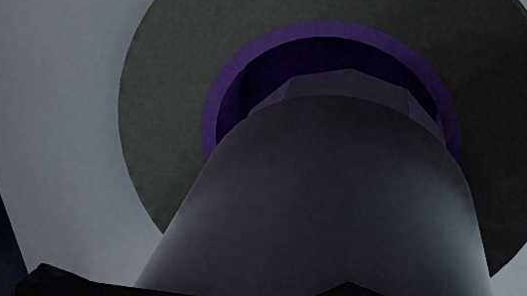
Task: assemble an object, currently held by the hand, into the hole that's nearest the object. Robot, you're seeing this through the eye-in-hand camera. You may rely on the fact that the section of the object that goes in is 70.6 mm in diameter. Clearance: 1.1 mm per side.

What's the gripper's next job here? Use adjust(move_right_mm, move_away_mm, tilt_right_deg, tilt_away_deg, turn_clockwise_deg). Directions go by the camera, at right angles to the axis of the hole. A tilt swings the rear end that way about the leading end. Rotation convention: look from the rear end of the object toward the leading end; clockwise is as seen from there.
adjust(-5.7, 0.1, 0, 0, 0)
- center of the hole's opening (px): (325, 145)
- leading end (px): (339, 169)
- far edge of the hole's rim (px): (306, 239)
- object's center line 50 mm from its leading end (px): (322, 268)
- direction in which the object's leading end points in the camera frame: [0.21, -0.38, 0.90]
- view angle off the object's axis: 28 deg
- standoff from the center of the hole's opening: 14.5 mm
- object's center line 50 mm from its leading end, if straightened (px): (321, 267)
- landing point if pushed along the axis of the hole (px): (343, 148)
